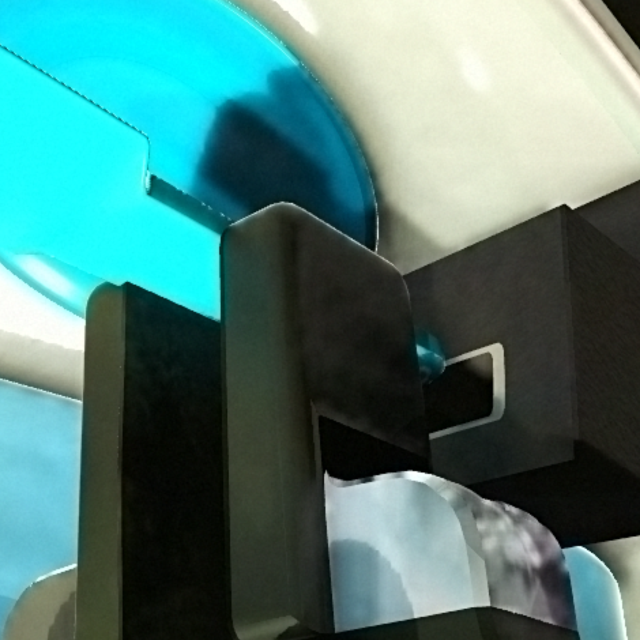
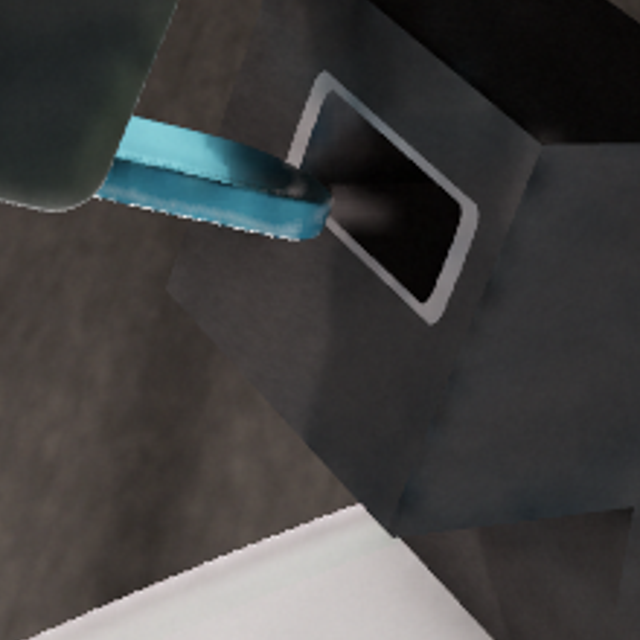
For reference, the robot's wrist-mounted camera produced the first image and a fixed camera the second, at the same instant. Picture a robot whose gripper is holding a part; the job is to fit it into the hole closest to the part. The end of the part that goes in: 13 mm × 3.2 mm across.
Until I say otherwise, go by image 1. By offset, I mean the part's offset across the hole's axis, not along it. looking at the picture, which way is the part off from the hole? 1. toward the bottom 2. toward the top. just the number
2
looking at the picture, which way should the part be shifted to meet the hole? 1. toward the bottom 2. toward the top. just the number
1
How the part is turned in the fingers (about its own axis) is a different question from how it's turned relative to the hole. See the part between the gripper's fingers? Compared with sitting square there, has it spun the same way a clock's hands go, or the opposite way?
It has spun the opposite way to a clock's hands, by 2°.
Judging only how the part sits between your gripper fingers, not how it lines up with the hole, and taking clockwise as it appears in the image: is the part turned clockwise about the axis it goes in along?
No
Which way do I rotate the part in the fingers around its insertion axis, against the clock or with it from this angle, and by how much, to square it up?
With the clock, 2°
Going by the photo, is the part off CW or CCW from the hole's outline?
It's off 7° CCW.
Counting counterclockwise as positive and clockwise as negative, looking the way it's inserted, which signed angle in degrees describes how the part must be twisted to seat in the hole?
-7°
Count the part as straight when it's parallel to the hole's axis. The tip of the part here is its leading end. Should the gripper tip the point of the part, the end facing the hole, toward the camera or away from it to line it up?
Toward the camera
